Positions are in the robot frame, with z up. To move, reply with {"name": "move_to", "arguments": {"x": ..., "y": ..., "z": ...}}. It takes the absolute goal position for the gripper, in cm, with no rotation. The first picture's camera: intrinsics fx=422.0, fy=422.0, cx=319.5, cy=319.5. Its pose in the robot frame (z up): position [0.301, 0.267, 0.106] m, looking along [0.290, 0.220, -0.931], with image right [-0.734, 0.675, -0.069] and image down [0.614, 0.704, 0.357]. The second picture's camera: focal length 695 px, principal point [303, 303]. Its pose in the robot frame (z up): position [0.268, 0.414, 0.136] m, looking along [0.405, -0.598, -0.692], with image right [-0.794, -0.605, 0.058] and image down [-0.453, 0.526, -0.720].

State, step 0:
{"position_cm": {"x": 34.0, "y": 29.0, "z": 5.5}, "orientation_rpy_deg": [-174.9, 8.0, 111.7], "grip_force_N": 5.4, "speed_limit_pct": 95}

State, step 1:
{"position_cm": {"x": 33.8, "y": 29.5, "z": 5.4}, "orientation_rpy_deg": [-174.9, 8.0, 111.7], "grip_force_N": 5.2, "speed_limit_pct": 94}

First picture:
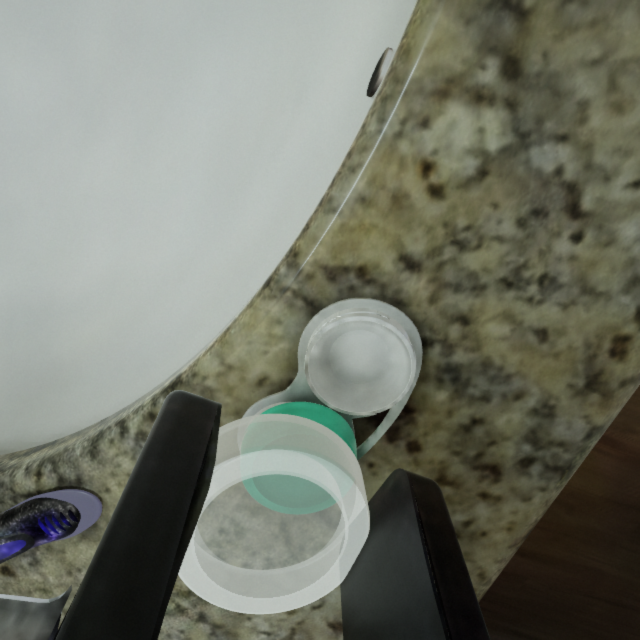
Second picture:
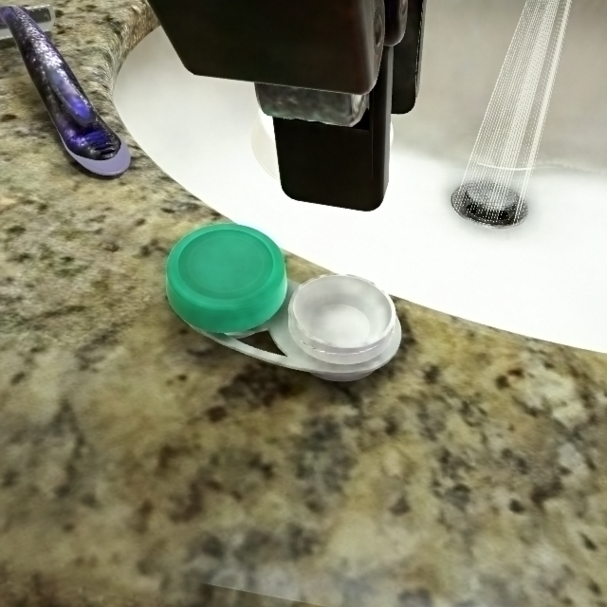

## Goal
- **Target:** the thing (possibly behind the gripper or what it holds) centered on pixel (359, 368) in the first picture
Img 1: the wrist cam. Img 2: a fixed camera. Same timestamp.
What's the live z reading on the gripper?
5.4 cm
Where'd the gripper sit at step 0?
{"x": 34.0, "y": 29.0, "z": 5.5}
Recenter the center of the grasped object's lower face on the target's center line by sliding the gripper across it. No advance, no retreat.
{"name": "move_to", "arguments": {"x": 32.3, "y": 30.1, "z": 5.4}}
